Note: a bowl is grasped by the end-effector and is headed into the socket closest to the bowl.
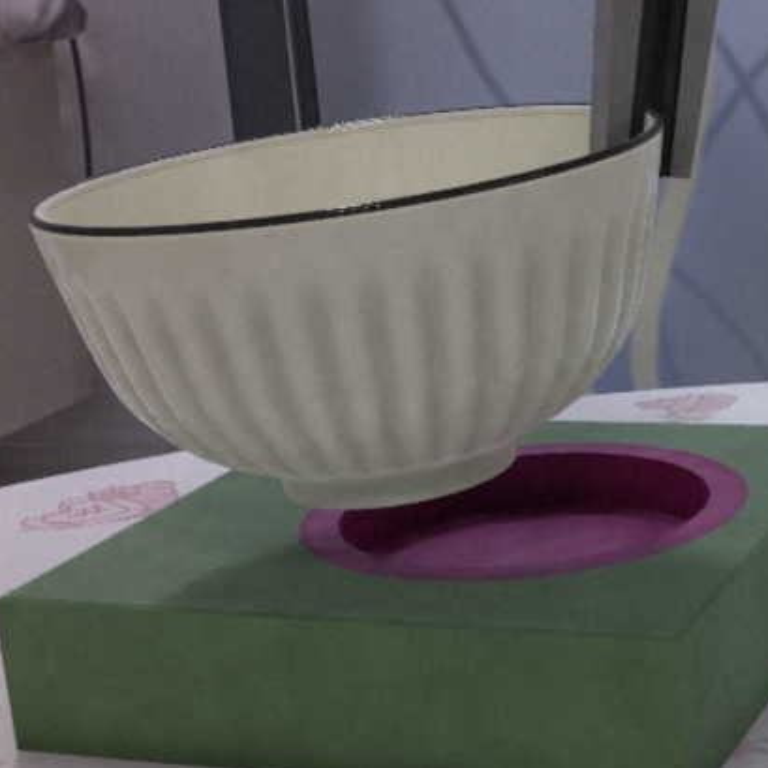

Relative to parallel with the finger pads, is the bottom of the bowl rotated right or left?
right

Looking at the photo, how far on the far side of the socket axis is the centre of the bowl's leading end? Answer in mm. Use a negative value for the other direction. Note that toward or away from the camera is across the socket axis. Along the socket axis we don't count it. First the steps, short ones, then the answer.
Bottom at [401, 470], socket at [524, 504]
Gap along the axis ≈ 16.5 mm
Pushed straight in, it lands at [409, 549]
Its miss has a component of 32.1 px towards the camera
Scale that way ≈ 1.45 px/mm
Offset = 32.1 / 1.45 = 22.1 mm
Answer: -22.1

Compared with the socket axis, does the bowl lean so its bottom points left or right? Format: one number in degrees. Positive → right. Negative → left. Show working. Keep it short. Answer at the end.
Bottom at [401, 470]
50 mm back along its center line: [359, 223]
If it were straight, that would be at [373, 221]
The difference has a component of 14.1 px left
At about 5.24 px/mm, that's 14.1 / 5.24 = 2.7 mm
Its upper end leans asin(2.7 / 50) = 3° that way, so its bottom points right
Answer: 3
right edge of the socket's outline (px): [708, 485]
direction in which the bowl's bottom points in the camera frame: [0.13, 0.96, 0.26]
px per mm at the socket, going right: 4.7
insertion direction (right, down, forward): [0.08, 0.97, 0.25]
